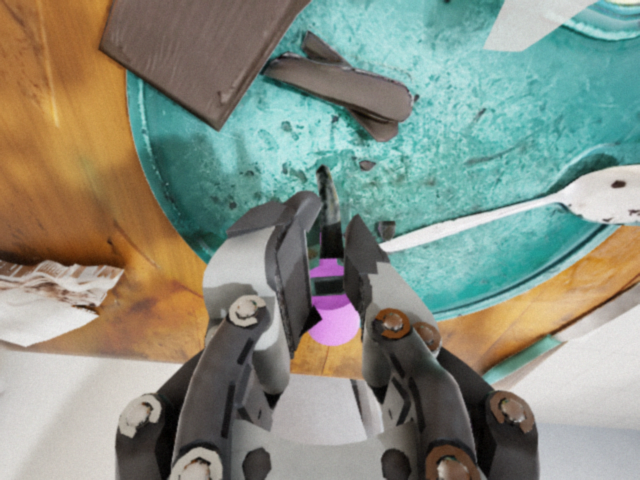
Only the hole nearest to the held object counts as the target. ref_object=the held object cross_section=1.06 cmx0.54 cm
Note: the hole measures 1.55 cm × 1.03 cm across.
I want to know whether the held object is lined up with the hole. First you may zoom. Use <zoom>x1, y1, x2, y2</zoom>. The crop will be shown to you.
<zoom>250, 140, 440, 330</zoom>
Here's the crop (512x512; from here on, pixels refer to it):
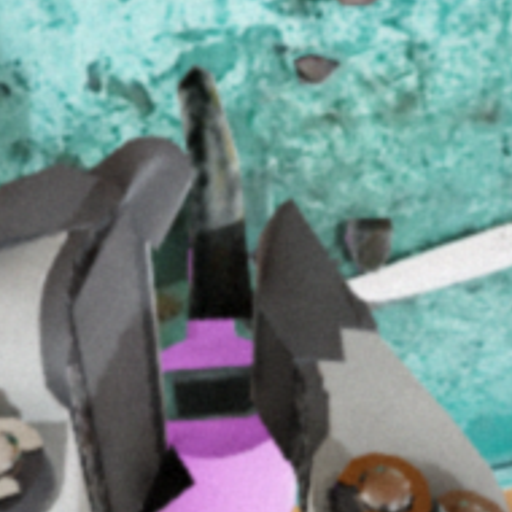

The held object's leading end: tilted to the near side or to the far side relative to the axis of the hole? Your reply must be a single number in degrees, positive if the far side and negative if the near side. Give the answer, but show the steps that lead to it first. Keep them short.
If it were straight, the held object would be seen about 46° from end-on
It's seen about 57° from end-on
Its rear end leans 57 - 46 = 11° to the far side, so its leading end points to the near side
So: -11

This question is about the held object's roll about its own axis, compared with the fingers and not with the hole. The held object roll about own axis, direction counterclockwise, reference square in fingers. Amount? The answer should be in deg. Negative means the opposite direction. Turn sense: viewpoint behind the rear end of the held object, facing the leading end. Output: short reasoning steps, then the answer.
Across its leading end, its midline runs from (187, 317) to (255, 312)
Square in the fingers, that would run from (187, 317) to (255, 313)
So it's rolled about 1° counterclockwise
So: +1

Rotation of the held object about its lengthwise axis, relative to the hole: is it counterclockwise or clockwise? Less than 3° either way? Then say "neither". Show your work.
Across its leading end, its midline runs from (187, 317) to (255, 312)
Matched to the hole, that would run from (187, 317) to (255, 312)
So it's rolled about 0°
So: neither

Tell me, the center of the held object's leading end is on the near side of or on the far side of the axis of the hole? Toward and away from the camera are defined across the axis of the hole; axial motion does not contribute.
near side

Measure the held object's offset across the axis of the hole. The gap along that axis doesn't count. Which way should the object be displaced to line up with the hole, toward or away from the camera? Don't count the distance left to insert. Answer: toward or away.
away

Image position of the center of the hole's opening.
(213, 392)

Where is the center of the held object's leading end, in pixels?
(221, 315)

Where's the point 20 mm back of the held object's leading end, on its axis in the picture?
(211, 199)

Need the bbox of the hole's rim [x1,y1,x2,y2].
[171, 369, 256, 416]

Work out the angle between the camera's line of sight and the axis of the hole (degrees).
41

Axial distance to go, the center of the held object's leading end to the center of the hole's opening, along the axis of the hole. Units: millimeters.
27.4 mm

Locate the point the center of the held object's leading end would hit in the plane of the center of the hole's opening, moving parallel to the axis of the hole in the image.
(230, 425)

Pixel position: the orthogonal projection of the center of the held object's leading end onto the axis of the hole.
(202, 283)
